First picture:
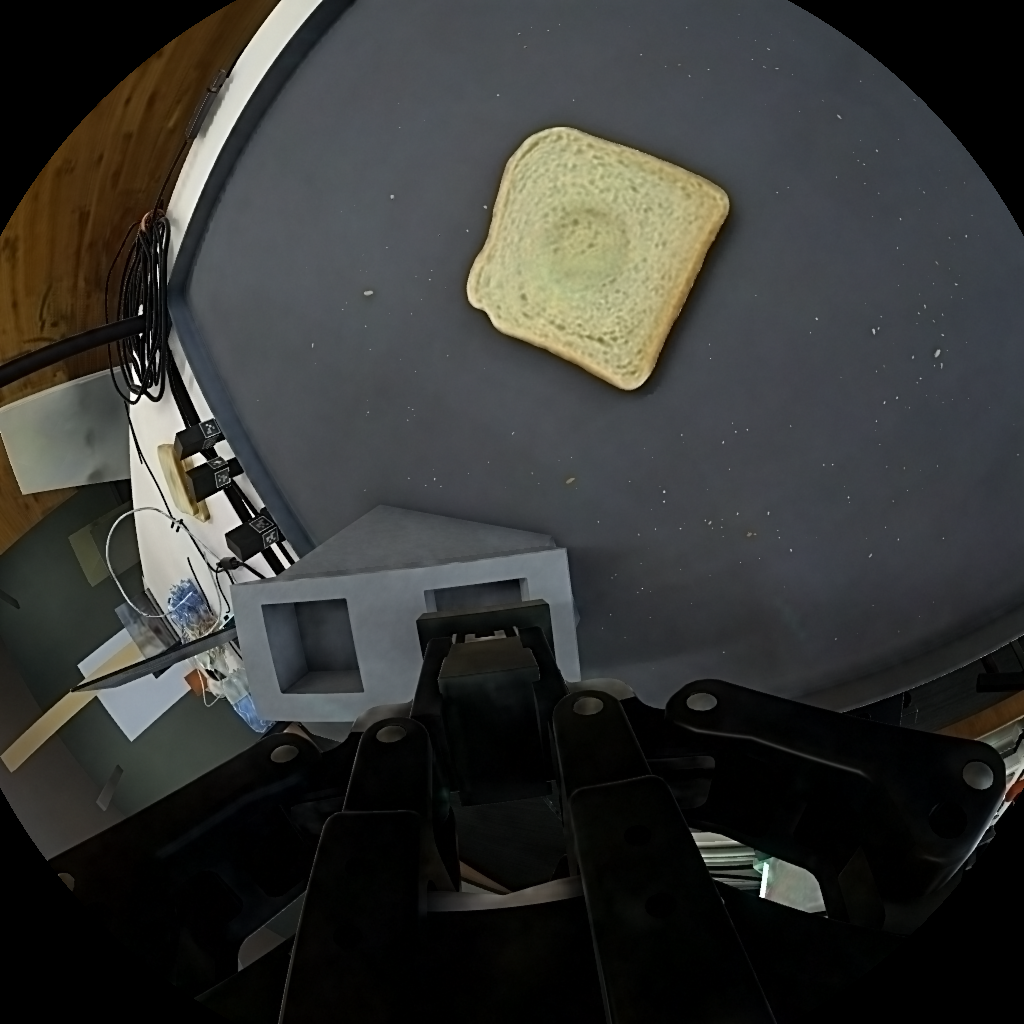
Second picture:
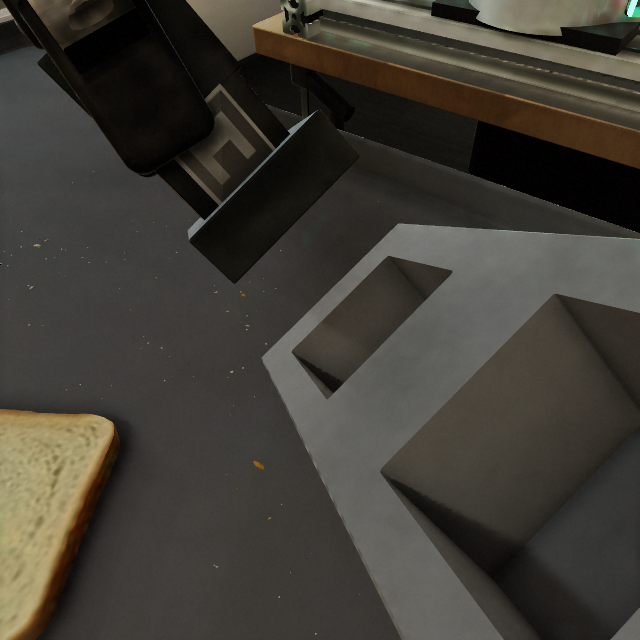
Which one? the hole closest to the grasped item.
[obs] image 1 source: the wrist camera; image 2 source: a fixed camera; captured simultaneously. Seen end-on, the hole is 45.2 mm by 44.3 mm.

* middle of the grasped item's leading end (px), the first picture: (490, 663)
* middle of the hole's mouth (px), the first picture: (482, 634)
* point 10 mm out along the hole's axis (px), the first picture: (483, 639)
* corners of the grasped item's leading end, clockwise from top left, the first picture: (422, 612), (543, 597), (556, 707), (441, 722)
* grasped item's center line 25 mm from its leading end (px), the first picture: (493, 687)
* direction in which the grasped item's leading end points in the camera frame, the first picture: [-0.08, 0.09, 0.99]
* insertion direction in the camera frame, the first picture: [-0.09, 0.07, 0.99]
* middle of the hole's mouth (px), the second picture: (362, 316)
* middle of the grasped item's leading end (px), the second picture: (282, 217)
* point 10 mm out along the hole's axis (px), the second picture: (339, 291)
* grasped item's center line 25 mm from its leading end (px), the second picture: (213, 144)
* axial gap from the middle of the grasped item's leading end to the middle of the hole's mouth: 35 mm
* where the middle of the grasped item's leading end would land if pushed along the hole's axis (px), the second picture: (366, 309)
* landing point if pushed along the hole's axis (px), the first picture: (487, 638)
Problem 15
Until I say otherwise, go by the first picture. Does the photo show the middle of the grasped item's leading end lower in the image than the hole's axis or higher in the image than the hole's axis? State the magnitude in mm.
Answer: 2 mm lower
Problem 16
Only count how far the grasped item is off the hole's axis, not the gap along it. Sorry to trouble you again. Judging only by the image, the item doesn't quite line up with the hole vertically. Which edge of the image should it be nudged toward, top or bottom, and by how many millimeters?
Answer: Top, 2 mm
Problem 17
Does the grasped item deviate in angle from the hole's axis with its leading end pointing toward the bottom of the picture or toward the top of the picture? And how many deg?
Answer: 1 deg down
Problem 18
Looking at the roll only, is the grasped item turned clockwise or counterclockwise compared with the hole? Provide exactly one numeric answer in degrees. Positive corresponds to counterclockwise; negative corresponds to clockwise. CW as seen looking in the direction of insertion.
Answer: 0
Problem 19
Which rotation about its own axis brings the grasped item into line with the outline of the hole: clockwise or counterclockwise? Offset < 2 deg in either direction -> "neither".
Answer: neither
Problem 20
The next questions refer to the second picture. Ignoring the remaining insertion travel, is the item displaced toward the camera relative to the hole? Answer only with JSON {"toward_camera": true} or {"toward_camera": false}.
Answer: {"toward_camera": false}
